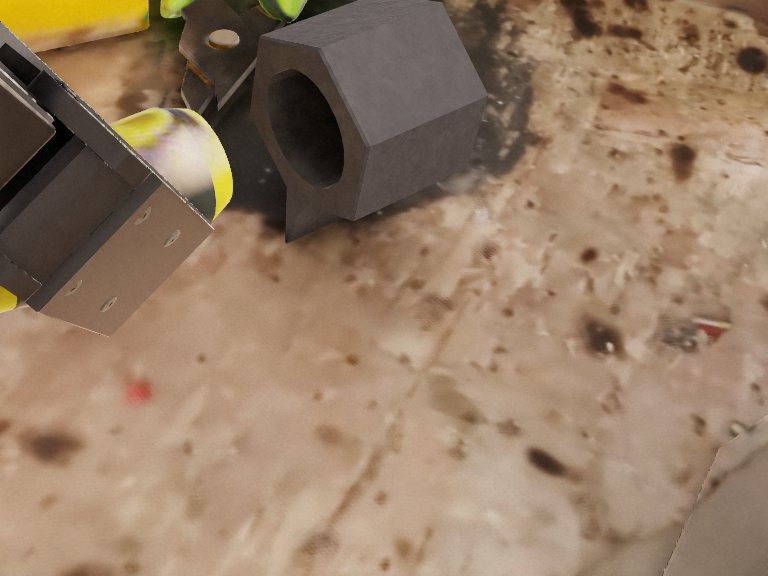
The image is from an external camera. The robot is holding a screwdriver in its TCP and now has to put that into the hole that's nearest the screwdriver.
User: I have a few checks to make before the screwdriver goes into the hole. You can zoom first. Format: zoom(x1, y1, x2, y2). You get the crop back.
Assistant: zoom(140, 0, 440, 300)
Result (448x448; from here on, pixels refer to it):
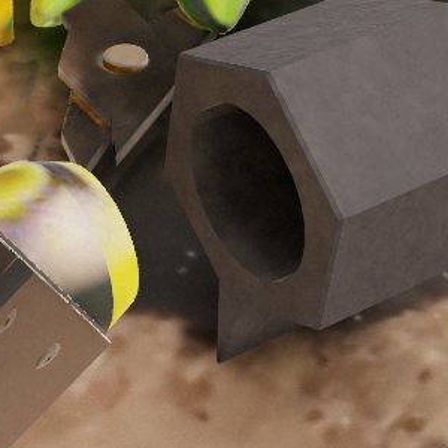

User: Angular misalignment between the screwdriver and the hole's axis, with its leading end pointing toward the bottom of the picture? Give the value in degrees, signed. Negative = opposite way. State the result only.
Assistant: -1

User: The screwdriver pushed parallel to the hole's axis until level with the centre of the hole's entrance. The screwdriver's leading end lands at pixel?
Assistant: (252, 171)

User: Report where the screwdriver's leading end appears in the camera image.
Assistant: (104, 231)

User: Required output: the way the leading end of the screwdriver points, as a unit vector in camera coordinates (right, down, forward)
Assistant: [0.77, -0.41, 0.49]

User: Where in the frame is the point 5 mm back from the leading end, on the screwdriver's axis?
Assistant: (70, 245)

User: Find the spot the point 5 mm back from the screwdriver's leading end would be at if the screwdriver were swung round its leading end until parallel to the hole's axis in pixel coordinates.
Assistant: (70, 244)

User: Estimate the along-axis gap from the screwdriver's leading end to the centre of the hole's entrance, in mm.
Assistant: 22.7 mm

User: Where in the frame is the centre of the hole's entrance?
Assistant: (246, 193)

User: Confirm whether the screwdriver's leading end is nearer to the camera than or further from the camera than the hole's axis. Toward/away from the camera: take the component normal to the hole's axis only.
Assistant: Nearer

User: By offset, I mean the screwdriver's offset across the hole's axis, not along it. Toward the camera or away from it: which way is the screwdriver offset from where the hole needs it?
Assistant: Toward

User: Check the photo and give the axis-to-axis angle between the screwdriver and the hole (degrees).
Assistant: 1°
